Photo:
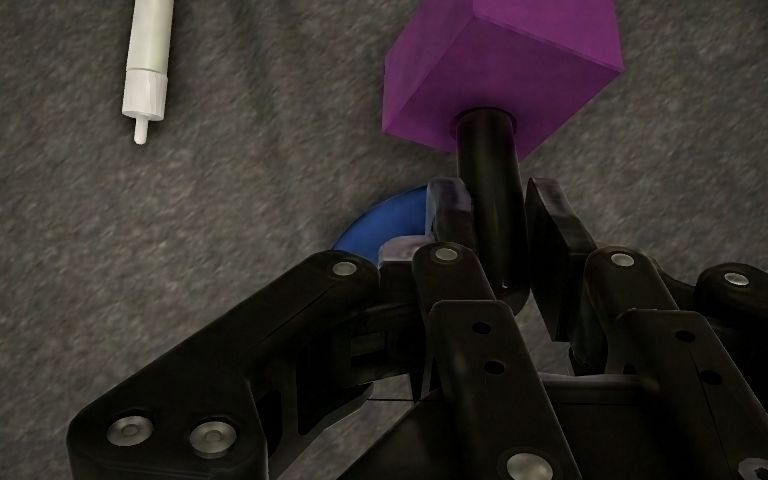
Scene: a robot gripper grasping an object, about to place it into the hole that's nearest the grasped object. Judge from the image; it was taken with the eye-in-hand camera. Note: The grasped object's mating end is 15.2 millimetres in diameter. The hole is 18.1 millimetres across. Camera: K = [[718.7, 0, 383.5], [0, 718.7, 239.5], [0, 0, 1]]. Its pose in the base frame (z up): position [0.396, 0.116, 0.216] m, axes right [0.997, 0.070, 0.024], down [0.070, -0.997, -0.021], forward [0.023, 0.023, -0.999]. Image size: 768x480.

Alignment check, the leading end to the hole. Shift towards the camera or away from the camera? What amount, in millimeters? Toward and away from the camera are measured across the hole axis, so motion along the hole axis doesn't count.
Away, 4.2 mm

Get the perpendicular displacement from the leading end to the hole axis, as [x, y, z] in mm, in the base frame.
[0.7, -1.9, -3.7]

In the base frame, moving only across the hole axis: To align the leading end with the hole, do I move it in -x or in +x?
+x

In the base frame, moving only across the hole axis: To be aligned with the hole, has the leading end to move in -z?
Yes

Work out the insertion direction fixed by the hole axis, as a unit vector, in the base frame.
[-0.01, 0.89, -0.45]

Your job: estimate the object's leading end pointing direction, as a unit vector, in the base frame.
[-0.07, 0.90, -0.43]

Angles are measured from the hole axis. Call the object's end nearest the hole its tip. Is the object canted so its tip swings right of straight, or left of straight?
Left

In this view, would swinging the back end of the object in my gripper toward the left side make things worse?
No

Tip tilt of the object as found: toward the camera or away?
As found, the tip is tilted 2° toward the camera.

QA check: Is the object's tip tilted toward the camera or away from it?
The tip is tilted 2° toward the camera.
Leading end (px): [483, 125]
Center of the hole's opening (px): [483, 128]
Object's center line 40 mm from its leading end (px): [497, 266]
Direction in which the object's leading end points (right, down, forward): [-0.02, -0.90, 0.44]
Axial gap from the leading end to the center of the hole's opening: 2.3 mm
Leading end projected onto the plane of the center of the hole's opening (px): [483, 118]
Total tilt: 4°
